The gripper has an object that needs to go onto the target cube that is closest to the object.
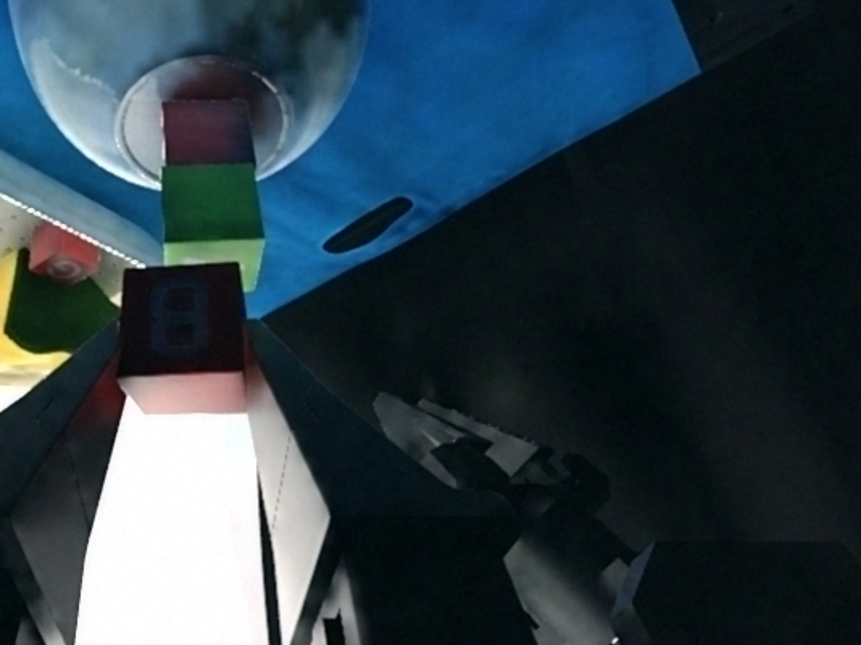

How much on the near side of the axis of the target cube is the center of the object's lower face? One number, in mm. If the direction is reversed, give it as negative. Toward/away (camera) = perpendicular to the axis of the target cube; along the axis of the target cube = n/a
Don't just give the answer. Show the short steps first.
Leading end at [190, 293], target cube at [212, 269]
Gap along the axis ≈ 16.1 mm
Pushed straight on, it lands at [186, 244]
Its miss has a component of 27.5 px to the near side
Scale that way ≈ 1.87 px/mm
Offset = 27.5 / 1.87 = 14.7 mm
Answer: 14.7
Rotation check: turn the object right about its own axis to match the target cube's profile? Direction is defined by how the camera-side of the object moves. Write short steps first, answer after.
Across its leading end, its midline runs from [137, 296] to [244, 290]
Matched to the target cube, that would run from [135, 292] to [244, 294]
So it's rolled about 9° left
Answer: yes
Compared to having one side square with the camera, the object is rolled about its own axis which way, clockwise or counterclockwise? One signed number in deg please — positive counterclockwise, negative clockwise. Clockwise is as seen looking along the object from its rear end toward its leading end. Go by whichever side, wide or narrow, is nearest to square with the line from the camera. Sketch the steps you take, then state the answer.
Across its leading end, its midline runs from [137, 296] to [244, 290]
Square to the camera, that would run from [135, 291] to [243, 295]
So it's rolled about 10° counterclockwise
Answer: 10
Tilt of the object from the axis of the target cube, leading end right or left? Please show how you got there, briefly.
Leading end at [190, 293]
20 mm back along its center line: [188, 361]
If it were straight, that would be at [195, 361]
The difference has a component of 7.1 px left
At about 3.93 px/mm, that's 7.1 / 3.93 = 1.8 mm
Its rear end leans asin(1.8 / 20) = 5° that way, so its leading end points right
Answer: right
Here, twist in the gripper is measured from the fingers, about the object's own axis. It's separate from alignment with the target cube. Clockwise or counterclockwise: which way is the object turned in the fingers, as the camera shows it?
counterclockwise
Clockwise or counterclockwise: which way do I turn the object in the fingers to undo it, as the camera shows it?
clockwise
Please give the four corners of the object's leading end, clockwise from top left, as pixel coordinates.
[122, 266], [239, 259], [247, 316], [149, 321]
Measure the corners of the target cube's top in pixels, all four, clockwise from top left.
[163, 244], [265, 239], [255, 291], [167, 296]
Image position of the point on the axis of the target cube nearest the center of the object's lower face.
[217, 315]
